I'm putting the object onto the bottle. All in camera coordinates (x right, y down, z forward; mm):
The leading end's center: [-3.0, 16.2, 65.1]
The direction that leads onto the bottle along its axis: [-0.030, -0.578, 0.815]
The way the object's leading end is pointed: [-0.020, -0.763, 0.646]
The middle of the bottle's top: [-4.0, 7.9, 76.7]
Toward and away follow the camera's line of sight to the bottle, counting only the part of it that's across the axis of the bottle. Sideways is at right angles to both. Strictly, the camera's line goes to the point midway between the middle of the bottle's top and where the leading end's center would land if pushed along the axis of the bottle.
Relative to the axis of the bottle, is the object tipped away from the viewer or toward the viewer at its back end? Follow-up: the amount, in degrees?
Away, 14°

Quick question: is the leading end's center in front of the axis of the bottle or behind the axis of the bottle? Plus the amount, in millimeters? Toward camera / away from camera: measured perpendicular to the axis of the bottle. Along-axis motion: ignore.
0.0 mm

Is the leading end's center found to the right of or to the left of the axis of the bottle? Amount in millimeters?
Right, 0.5 mm
